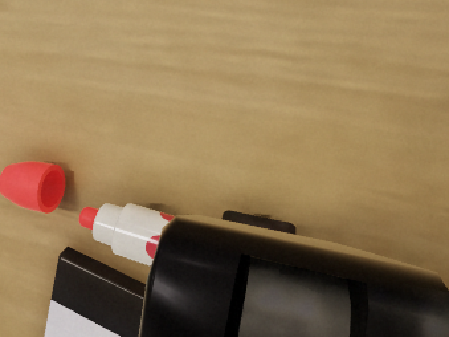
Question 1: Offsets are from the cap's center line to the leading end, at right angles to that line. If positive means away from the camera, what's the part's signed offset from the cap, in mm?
-3.0 mm

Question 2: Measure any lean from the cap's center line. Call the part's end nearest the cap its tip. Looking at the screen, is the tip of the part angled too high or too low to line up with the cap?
Too high

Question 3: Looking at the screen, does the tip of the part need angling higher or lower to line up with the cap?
Lower

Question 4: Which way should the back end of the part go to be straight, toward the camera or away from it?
Toward the camera, by 5°.

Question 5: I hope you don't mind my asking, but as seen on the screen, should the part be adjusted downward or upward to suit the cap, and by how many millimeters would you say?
Upward, 6.8 mm

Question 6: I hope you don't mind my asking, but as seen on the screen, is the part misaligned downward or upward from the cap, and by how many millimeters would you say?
Downward, 6.8 mm

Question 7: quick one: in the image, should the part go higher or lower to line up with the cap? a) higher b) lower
a
